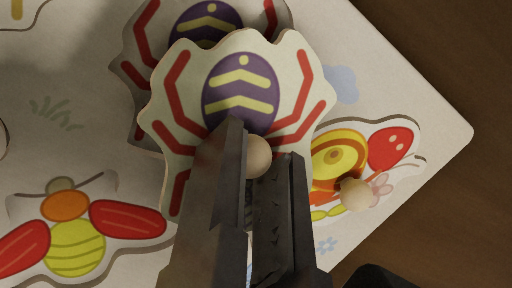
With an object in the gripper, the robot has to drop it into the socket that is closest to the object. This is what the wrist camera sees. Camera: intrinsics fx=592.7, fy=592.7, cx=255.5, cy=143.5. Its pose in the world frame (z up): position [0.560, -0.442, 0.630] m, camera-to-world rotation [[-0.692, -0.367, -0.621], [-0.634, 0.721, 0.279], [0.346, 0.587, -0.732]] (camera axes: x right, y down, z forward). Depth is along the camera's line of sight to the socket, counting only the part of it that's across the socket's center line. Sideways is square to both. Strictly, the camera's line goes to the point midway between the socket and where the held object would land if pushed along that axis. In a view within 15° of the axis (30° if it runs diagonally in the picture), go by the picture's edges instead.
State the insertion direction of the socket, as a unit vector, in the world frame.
[0.00, 0.00, -1.00]
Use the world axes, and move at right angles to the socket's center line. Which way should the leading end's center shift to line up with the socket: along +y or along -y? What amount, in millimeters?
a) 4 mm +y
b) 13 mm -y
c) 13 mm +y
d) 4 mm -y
d
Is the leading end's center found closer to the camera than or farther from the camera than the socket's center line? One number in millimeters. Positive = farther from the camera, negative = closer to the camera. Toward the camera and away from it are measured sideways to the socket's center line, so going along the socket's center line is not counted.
+9
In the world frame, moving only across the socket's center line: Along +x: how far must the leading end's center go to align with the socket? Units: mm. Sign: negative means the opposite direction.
+8
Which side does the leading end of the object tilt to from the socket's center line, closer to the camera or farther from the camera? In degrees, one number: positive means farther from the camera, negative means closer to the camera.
+18
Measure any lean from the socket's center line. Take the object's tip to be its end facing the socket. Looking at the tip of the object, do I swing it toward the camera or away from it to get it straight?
Toward
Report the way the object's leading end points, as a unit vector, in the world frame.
[-0.23, 0.26, -0.94]
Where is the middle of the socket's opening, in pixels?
(210, 79)
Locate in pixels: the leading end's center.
(239, 131)
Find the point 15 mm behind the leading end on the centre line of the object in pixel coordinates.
(256, 146)
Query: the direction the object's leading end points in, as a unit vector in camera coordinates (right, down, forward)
[-0.33, -0.29, 0.90]
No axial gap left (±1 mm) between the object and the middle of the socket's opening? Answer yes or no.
No
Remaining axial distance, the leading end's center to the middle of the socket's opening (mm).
17 mm
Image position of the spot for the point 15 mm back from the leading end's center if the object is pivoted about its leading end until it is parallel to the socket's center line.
(257, 162)
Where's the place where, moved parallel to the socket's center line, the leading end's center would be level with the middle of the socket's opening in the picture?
(221, 99)
